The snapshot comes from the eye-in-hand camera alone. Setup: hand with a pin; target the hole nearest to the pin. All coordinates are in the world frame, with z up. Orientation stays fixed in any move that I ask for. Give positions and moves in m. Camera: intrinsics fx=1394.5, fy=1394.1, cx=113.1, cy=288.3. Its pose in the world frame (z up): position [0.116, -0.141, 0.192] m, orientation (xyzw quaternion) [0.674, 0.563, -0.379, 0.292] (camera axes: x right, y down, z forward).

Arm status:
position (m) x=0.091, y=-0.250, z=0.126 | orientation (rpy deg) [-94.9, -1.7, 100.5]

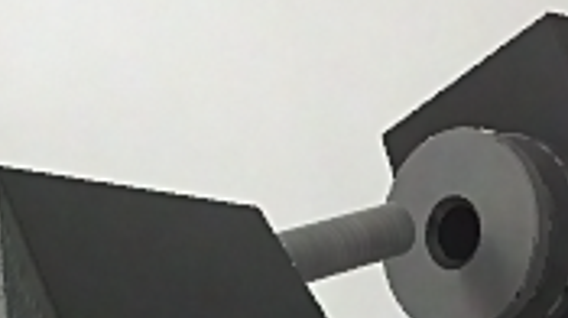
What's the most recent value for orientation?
[-94.9, -1.7, 100.5]
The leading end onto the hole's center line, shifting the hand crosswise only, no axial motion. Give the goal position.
x=0.091, y=-0.250, z=0.126
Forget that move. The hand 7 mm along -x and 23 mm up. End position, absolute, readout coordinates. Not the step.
x=0.084, y=-0.250, z=0.149
